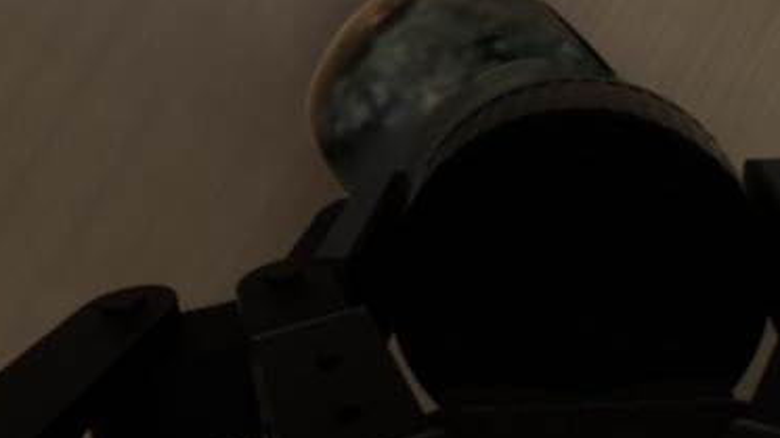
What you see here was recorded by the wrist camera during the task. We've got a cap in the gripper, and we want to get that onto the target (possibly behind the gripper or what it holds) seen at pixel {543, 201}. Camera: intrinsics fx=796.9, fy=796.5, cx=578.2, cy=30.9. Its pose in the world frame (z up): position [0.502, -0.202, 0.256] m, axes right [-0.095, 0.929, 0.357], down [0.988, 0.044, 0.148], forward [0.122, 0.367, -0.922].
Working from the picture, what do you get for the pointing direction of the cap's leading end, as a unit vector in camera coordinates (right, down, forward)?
[-0.02, -0.18, 0.98]

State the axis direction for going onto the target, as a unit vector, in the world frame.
[0.00, 0.00, -1.00]

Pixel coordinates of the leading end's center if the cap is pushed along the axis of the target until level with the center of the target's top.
[542, 200]

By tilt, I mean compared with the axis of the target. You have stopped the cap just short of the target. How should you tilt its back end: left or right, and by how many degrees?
Right, 20°

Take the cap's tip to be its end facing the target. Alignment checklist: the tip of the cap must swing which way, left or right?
left

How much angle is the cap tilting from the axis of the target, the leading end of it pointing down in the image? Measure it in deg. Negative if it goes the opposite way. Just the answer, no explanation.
-1

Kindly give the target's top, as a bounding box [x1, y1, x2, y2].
[394, 57, 673, 339]

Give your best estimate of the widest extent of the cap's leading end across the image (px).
340

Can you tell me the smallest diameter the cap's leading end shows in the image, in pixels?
316

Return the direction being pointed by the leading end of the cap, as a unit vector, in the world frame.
[-0.06, 0.33, -0.94]

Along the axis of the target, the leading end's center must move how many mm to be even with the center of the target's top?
21.7 mm

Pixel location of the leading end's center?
[578, 240]
